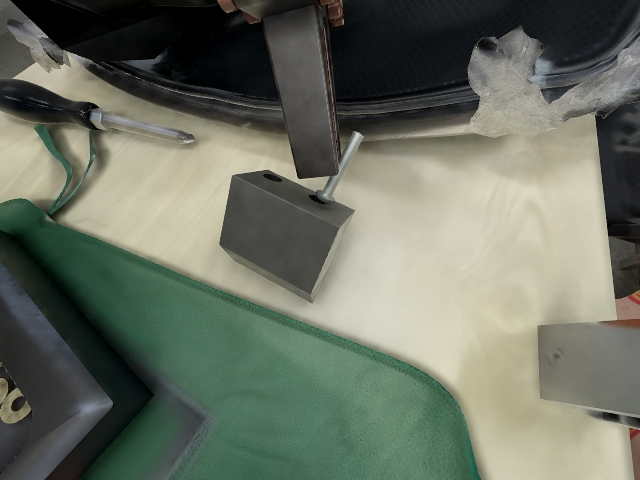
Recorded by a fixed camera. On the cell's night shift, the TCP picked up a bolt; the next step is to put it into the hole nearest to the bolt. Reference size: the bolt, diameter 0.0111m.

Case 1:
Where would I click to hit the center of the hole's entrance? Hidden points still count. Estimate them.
(318, 199)

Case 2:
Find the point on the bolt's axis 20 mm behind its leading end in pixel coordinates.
(341, 167)

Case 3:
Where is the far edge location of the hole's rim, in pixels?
(319, 196)

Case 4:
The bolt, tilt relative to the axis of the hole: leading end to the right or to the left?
Left

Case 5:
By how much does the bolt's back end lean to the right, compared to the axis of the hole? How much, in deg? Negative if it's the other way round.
+7

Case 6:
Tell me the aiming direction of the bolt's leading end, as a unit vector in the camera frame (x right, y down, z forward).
[-0.45, 0.78, 0.43]

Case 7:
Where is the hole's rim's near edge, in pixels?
(317, 202)

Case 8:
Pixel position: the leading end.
(323, 200)

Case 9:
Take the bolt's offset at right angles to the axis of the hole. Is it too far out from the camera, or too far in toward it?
Too far in toward the camera, 8.9 mm.

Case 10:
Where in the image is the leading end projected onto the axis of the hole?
(320, 194)

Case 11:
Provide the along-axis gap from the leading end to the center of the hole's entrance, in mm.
3.0 mm

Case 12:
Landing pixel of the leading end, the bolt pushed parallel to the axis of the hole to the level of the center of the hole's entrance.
(321, 205)

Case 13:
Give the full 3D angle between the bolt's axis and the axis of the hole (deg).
7°
